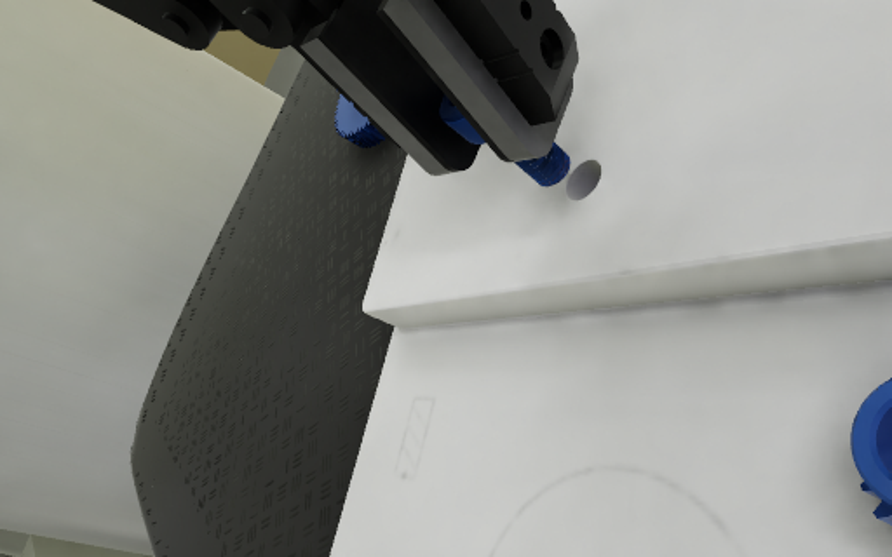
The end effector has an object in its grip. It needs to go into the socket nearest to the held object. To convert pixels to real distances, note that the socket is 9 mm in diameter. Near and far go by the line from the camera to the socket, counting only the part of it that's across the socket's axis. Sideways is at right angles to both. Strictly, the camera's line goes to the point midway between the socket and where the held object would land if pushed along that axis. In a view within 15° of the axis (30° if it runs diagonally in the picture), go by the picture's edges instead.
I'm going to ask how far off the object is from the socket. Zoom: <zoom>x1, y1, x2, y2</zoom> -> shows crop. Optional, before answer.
<zoom>480, 110, 660, 290</zoom>
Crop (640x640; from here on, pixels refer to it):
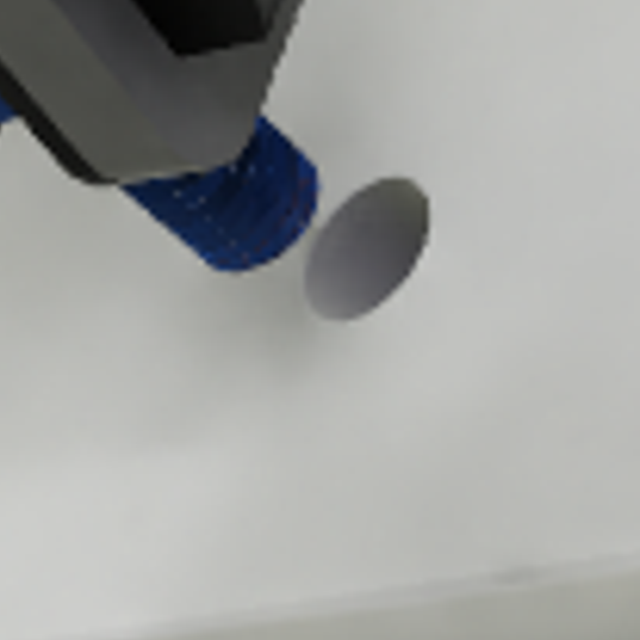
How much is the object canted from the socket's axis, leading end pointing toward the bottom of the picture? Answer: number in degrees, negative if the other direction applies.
4
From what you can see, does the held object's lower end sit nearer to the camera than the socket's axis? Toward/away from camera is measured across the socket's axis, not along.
no
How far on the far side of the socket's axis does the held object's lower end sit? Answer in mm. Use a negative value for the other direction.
4.0
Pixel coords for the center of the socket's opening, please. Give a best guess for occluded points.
[363, 248]
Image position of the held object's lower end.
[262, 214]
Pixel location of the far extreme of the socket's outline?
[324, 222]
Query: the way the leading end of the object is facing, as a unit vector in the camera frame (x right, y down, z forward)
[0.67, 0.40, 0.63]
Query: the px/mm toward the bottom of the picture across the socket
18.1
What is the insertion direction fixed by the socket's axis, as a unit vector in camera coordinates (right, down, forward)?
[0.75, 0.38, 0.53]
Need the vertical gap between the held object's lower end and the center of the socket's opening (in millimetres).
4.3
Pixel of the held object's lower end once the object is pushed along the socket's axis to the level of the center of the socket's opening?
[312, 248]
